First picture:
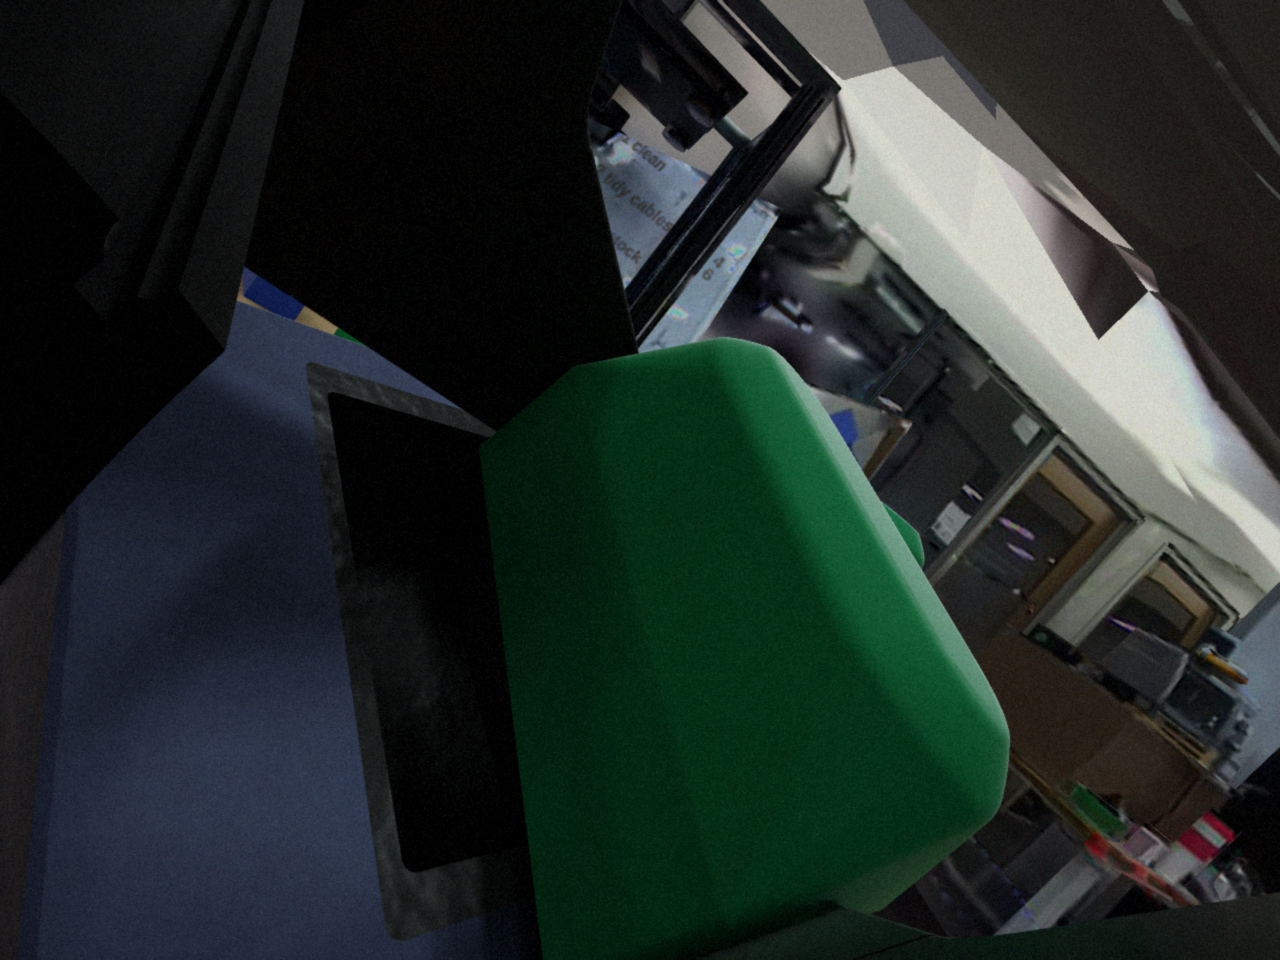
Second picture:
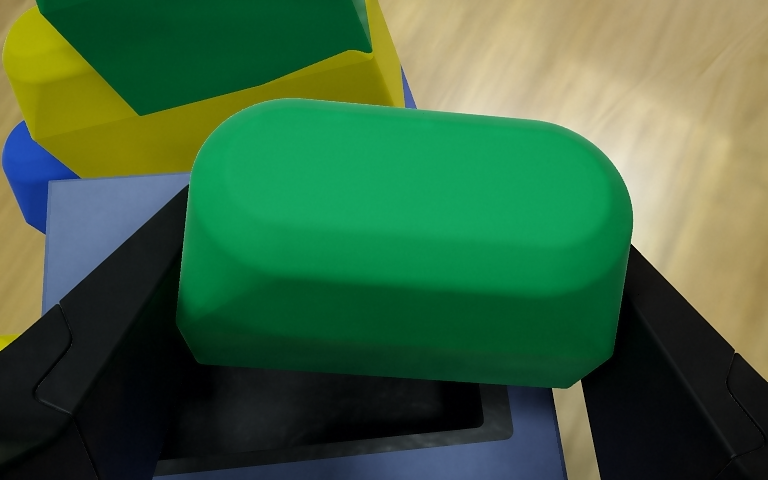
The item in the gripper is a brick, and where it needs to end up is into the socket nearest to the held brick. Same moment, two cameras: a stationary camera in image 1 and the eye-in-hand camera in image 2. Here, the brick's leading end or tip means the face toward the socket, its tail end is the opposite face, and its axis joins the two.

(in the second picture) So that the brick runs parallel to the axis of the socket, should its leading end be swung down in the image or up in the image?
Up
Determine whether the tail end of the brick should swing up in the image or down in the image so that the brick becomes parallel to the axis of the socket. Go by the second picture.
Down
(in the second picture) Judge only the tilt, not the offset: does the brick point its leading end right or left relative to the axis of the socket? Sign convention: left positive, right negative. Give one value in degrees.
1.3
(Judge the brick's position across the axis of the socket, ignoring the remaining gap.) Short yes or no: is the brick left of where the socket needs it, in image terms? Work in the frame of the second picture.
No
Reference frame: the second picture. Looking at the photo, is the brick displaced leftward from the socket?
No
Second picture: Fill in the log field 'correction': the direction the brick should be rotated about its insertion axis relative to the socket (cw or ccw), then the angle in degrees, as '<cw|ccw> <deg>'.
ccw 9.0
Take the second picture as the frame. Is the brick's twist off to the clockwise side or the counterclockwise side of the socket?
clockwise
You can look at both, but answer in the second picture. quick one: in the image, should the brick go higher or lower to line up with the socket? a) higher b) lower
b
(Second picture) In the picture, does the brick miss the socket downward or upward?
It misses upward in the picture.
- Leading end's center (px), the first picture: (596, 674)
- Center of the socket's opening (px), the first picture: (470, 591)
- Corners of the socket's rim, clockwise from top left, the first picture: (326, 389), (505, 442), (631, 816), (404, 875)
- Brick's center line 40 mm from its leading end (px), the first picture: (872, 507)
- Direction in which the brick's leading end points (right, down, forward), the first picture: [-0.75, 0.55, 0.37]
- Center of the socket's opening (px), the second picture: (299, 354)
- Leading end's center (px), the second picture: (390, 289)
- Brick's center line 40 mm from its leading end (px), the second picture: (421, 174)
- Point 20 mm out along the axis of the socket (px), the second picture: (294, 332)
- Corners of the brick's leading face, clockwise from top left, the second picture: (221, 196), (560, 224), (572, 389), (193, 364)
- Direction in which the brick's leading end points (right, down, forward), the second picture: [-0.09, 0.43, 0.90]
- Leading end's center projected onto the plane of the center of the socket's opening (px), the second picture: (386, 301)
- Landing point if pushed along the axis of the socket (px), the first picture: (552, 706)
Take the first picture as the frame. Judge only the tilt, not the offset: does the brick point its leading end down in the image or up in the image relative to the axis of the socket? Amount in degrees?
Up, 5.0°
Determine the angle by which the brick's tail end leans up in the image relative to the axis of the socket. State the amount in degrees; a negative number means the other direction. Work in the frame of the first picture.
-5.0
